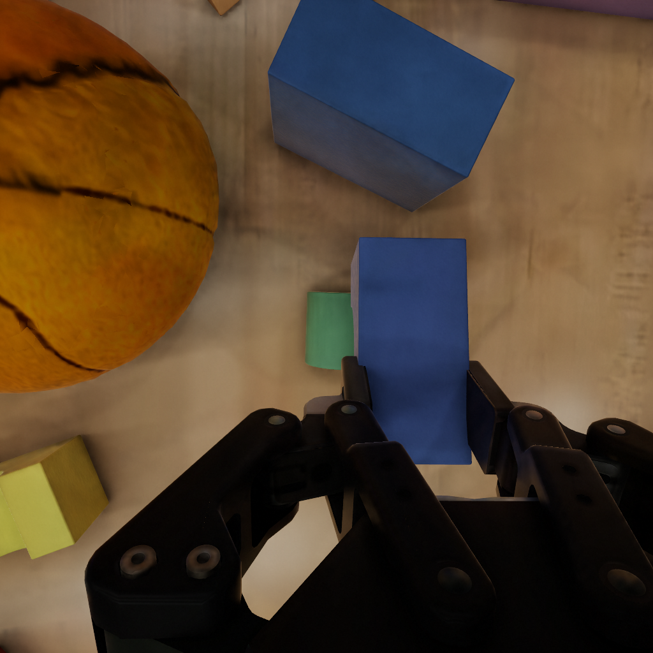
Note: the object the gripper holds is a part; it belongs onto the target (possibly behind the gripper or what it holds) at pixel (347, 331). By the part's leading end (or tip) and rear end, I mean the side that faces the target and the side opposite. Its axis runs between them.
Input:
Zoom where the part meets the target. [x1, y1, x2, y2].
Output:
[230, 190, 550, 510]
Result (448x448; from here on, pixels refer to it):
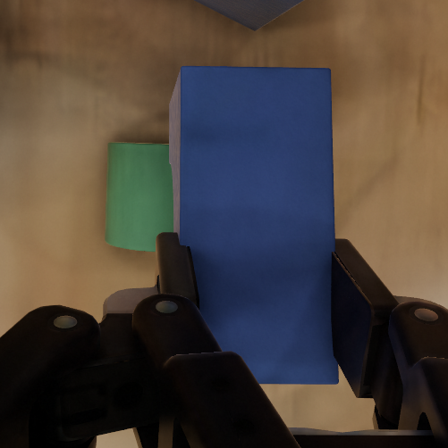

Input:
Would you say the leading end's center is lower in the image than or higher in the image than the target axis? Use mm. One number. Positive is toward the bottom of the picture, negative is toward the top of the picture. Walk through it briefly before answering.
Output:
Leading end at (231, 229), target at (164, 198)
Gap along the axis ≈ 25.3 mm
Pushed straight on, it lands at (214, 218)
Its miss has a component of 20.5 px toward the bottom of the picture
Scale that way ≈ 3.03 px/mm
Offset = 20.5 / 3.03 = 6.8 mm
Answer: 6.8

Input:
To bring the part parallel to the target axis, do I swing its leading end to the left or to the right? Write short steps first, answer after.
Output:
Leading end at (231, 229)
30 mm back along its center line: (251, 223)
If it were straight, that would be at (257, 246)
The difference has a component of 5.5 px to the left
At about 4.0 px/mm, that's 5.5 / 4.0 = 1.4 mm
Its rear end leans asin(1.4 / 30) = 3° that way, so its leading end points to the right
Answer: Left

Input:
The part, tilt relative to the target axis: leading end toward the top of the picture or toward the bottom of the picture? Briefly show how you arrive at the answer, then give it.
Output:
Leading end at (231, 229)
30 mm back along its center line: (251, 223)
If it were straight, that would be at (257, 246)
The difference has a component of 22.3 px toward the top of the picture
At about 4.02 px/mm, that's 22.3 / 4.02 = 5.5 mm
Its rear end leans asin(5.5 / 30) = 11° that way, so its leading end points toward the bottom of the picture
Answer: Down

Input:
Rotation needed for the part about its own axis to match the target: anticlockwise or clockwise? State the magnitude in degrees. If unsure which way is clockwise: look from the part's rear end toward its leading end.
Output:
0°

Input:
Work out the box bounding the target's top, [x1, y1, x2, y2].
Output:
[144, 144, 183, 251]

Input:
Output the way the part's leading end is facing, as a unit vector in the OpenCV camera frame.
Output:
[-0.03, 0.11, 0.99]
